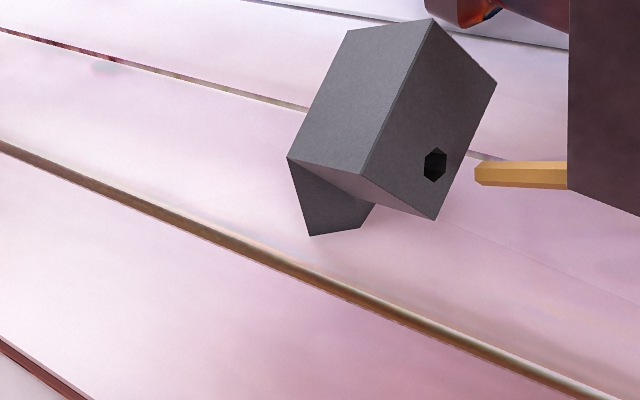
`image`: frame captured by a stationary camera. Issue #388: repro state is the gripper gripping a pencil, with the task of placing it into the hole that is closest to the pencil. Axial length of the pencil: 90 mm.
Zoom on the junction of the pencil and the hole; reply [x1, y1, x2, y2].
[400, 70, 600, 270]
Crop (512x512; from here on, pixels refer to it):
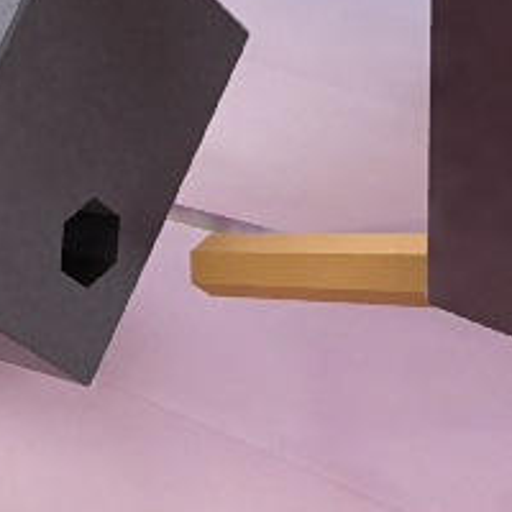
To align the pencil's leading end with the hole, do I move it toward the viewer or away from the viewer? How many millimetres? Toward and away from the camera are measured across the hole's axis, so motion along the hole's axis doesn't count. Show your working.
Leading end at (210,265), hole at (90,243)
Gap along the axis ≈ 11.4 mm
Pushed straight in, it lands at (127,250)
Its miss has a component of 37.7 px away from the viewer
Scale that way ≈ 6.41 px/mm
Offset = 37.7 / 6.41 = 5.9 mm
Answer: 5.9 mm toward
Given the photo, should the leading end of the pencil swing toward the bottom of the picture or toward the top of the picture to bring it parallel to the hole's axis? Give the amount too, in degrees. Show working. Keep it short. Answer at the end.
Leading end at (210,265)
20 mm back along its center line: (377,269)
If it were straight, that would be at (386,296)
The difference has a component of 25.2 px toward the top of the picture
At about 11.15 px/mm, that's 25.2 / 11.15 = 2.3 mm
Its tail end leans asin(2.3 / 20) = 7° that way, so its leading end points toward the bottom of the picture
Answer: 7° up
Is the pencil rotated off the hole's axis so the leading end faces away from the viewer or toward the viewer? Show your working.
Leading end at (210,265)
20 mm back along its center line: (377,269)
If it were straight, that would be at (386,296)
The difference has a component of 12.6 px toward the viewer
At about 6.44 px/mm, that's 12.6 / 6.44 = 2.0 mm
Its tail end leans asin(2.0 / 20) = 6° that way, so its leading end points away from the viewer
Answer: away
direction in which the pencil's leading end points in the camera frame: [-0.47, -0.06, 0.88]
